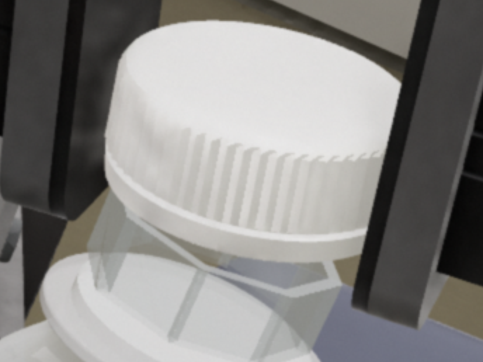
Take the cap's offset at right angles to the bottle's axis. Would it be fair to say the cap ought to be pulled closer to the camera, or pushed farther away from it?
pulled

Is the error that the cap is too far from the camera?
Yes

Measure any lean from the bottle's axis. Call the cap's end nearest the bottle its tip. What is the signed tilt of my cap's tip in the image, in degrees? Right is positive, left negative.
12°

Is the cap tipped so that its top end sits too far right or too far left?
left

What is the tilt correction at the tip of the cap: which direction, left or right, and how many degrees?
Left, 12°

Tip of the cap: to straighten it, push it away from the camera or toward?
Toward

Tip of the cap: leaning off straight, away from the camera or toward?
Away

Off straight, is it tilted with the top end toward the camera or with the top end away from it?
Top toward
